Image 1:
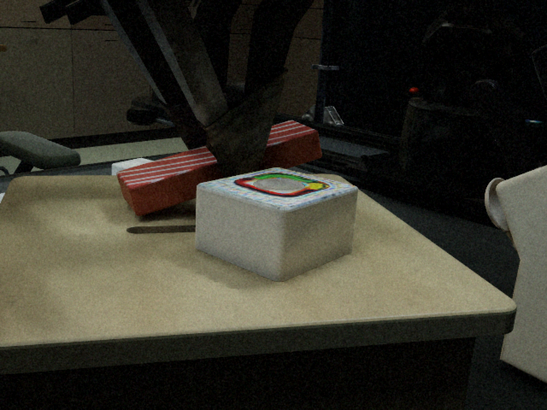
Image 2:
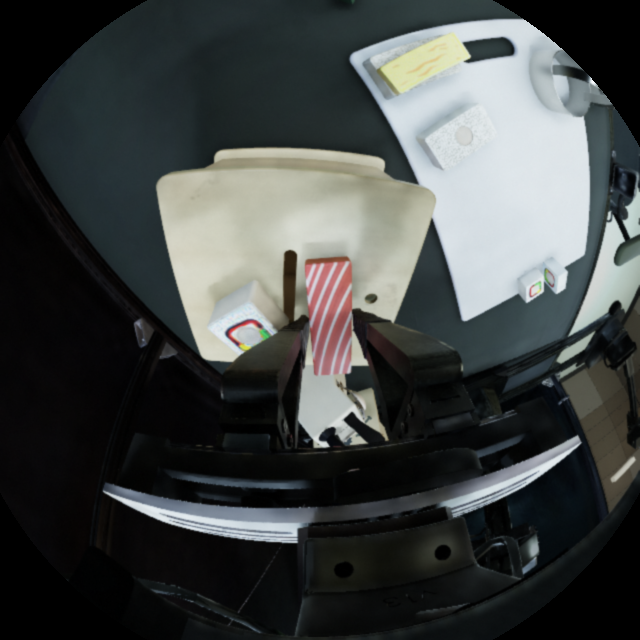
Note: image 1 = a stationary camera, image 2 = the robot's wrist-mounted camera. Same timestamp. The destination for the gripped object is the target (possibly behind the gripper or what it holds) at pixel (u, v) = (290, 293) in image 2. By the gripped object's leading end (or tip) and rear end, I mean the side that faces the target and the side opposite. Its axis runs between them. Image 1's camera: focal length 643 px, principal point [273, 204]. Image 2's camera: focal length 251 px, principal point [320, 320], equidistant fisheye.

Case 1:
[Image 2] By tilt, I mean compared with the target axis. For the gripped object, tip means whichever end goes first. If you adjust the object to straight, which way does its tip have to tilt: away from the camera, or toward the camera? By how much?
Toward the camera, 15 degrees
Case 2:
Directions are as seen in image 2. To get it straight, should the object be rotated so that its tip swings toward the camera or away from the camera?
Toward the camera
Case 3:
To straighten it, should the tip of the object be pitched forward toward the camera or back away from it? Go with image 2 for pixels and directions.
The tip should be pitched forward toward the camera.
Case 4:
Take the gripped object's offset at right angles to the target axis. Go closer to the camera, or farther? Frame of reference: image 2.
Closer.
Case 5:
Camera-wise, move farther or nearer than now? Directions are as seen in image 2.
Nearer
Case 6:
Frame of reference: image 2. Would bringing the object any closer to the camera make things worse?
No
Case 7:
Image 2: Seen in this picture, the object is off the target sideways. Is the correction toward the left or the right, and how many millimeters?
Toward the left, 24 mm
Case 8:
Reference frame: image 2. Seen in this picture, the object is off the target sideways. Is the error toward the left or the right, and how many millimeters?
Toward the right, 24 mm
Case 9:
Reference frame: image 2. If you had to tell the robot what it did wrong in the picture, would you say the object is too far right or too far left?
I'd say it's too far right.
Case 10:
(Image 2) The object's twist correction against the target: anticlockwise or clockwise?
The twist correction is clockwise.
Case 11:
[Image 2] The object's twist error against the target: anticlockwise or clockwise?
The twist error is anticlockwise.
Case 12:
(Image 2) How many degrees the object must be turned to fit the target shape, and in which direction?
9° clockwise
